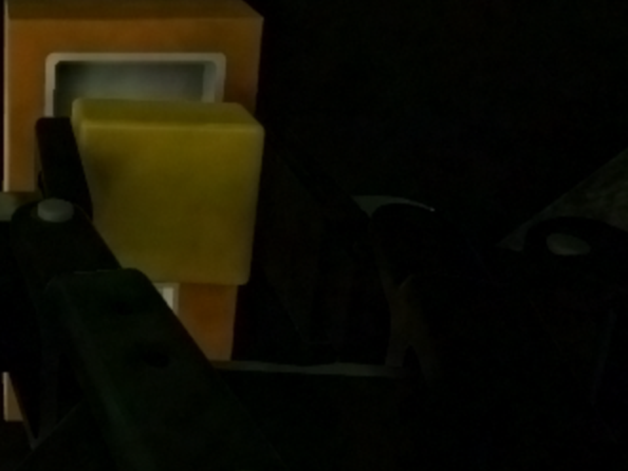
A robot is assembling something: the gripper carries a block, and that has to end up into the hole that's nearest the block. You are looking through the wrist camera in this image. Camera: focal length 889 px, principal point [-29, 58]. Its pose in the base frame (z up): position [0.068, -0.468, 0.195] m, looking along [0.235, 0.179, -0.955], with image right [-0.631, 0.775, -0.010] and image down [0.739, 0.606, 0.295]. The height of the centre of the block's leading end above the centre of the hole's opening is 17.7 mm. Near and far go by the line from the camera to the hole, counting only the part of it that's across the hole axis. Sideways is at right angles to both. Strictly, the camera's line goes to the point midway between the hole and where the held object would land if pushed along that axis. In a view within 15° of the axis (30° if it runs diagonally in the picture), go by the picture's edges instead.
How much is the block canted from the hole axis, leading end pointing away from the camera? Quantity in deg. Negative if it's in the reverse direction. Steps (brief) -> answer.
If it were straight, the block would be seen about 27° from end-on
It's seen about 22° from end-on
Its back end leans 27 - 22 = 5° toward the camera, so its leading end points away from the camera
Answer: 5
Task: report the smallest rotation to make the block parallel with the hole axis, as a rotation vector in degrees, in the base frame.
[-3, 3, 0]
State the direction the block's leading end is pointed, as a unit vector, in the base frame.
[0.05, 0.06, -1.00]
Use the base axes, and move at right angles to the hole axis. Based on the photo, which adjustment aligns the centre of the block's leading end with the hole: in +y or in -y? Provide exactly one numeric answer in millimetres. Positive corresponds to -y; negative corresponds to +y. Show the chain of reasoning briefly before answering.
Move right ≈ -0.1 mm, along [-0.90, 0.44, 0.00]
Move away from the camera ≈ -1.8 mm, along [0.44, 0.90, 0.00]
y: -0.1 × 0.44 + -1.8 × 0.9 = -1.7 mm
Answer: 1.7
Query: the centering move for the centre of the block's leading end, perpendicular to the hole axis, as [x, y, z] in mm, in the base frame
[-0.7, -1.7, 0.0]
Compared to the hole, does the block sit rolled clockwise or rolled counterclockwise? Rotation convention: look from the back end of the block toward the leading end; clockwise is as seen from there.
clockwise
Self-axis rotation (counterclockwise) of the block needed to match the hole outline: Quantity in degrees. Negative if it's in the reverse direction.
2
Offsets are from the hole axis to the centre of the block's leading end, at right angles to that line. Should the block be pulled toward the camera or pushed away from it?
pulled
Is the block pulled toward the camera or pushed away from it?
pushed
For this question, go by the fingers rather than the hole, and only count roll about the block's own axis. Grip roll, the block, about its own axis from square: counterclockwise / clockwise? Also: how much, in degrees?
1° clockwise
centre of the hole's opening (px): [132, 131]
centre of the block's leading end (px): [151, 173]
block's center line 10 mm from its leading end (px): [160, 193]
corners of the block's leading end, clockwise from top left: [72, 95], [242, 101], [227, 249], [63, 243]
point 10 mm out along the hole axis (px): [140, 150]
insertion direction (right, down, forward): [0.01, -0.29, 0.96]
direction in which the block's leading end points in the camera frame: [0.02, -0.22, 0.97]
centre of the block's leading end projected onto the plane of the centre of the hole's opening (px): [136, 138]
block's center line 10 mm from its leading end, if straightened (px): [161, 196]
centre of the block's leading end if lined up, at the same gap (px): [147, 166]
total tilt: 4°
